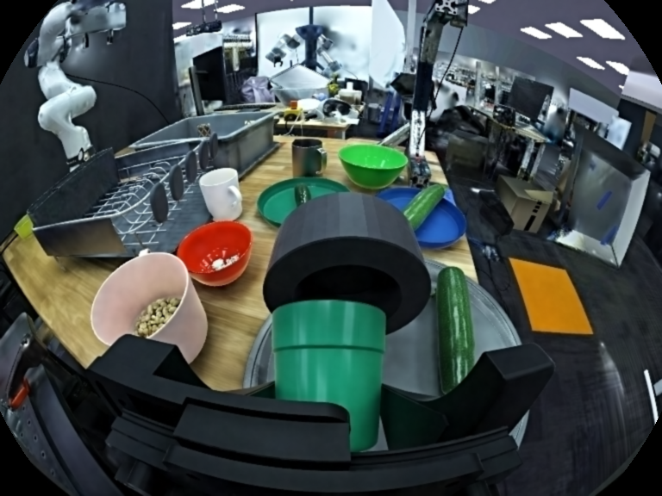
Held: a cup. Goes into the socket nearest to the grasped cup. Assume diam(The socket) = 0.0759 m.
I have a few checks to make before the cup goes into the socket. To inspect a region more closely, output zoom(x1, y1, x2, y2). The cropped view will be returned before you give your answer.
zoom(220, 180, 510, 470)
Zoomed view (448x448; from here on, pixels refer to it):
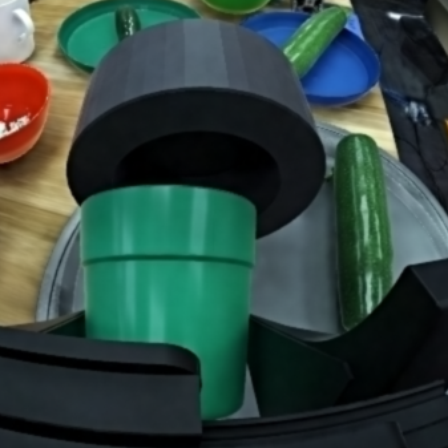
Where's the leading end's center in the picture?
[168, 214]
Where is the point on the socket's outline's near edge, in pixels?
[199, 130]
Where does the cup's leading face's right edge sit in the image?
[254, 213]
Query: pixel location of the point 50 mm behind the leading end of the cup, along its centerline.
[166, 331]
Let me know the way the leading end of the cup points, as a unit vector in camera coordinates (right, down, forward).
[0.01, -0.84, 0.54]
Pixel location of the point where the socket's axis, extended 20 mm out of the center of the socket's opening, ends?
[198, 229]
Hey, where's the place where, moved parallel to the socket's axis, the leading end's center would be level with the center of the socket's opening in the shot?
[168, 192]
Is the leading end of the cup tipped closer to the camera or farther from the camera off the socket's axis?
Closer
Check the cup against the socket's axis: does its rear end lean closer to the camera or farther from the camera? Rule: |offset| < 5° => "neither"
Farther
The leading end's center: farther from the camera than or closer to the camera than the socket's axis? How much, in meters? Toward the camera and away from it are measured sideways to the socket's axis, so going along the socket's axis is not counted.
Farther, 0.0012 m
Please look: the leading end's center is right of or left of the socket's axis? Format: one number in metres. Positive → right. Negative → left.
-0.0127
